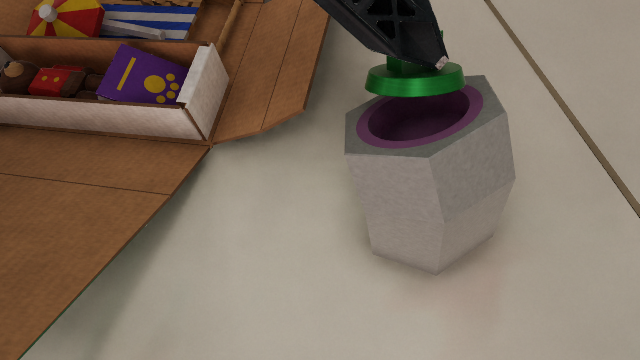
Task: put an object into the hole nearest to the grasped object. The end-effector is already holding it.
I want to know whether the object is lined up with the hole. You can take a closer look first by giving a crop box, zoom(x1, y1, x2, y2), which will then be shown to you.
zoom(340, 0, 520, 180)
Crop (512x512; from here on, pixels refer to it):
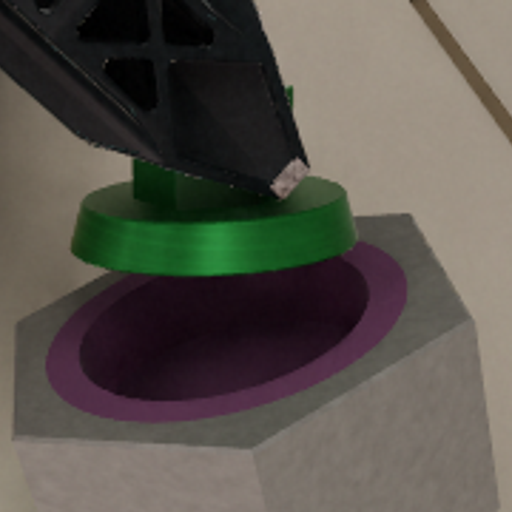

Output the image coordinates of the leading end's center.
(211,244)

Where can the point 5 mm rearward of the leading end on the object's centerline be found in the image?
(211,210)

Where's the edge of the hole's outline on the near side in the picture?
(236,391)

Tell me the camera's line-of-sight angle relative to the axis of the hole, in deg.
62

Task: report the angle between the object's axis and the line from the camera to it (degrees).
77

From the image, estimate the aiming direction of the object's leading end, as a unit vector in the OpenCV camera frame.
[0.07, 0.92, 0.40]

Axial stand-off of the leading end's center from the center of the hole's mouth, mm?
9.7 mm

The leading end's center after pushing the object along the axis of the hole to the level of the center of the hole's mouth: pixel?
(224,301)

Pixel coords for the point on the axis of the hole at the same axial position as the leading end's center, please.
(204,262)

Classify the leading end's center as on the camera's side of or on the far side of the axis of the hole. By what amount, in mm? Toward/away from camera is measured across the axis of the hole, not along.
5.5 mm to the far side

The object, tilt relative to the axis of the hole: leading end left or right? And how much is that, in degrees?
13° left

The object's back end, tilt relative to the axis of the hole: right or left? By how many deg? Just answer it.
13° right

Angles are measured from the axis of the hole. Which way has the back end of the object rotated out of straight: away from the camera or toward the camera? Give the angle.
Away from the camera, 11°

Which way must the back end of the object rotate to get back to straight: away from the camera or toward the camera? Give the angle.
Toward the camera, 11°

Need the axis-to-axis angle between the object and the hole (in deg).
17

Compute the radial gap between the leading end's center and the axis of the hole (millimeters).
5.7
